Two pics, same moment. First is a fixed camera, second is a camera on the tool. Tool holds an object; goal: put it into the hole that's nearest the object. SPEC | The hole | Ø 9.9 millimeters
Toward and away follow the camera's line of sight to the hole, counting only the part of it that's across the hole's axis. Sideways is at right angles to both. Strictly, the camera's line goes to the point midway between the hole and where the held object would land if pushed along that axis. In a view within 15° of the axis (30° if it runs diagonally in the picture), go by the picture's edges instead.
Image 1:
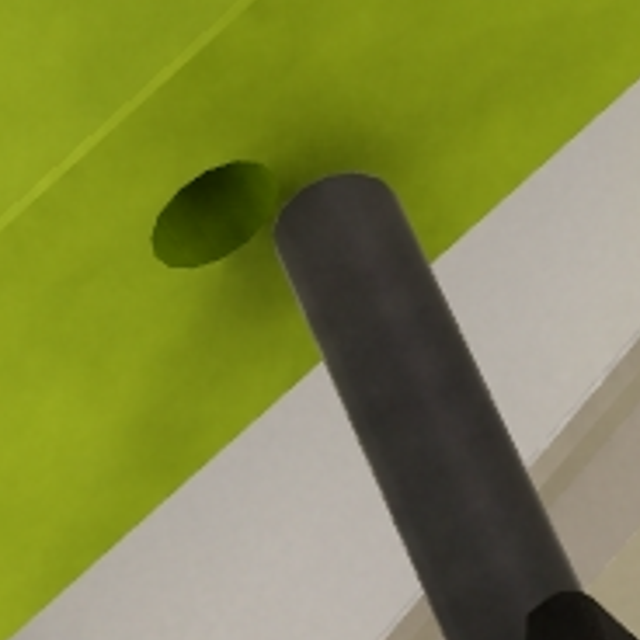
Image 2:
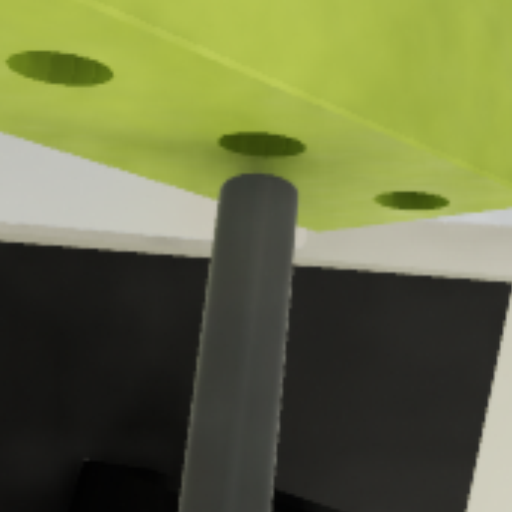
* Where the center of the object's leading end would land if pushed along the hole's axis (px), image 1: [311, 186]
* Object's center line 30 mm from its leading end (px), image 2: [230, 458]
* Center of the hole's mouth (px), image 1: [214, 215]
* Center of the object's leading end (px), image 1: [331, 213]

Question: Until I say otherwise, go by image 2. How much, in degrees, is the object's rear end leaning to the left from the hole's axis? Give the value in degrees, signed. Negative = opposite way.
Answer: 0.3

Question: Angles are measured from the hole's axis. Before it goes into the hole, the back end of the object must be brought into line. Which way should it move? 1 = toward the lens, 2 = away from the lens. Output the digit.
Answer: 2

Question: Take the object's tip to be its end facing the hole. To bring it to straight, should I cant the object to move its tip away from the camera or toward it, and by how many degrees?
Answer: Tip toward the camera, 11.5°
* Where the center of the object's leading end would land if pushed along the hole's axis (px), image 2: [262, 163]

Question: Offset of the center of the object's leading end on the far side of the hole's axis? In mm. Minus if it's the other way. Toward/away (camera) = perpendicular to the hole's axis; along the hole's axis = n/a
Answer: 7.7

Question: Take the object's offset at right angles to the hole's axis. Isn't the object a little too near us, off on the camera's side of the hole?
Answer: No
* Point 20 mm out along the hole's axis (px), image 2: [242, 331]
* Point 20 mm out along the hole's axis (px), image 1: [362, 419]
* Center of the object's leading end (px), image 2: [260, 187]
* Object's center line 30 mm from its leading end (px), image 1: [482, 546]
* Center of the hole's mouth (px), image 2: [262, 145]
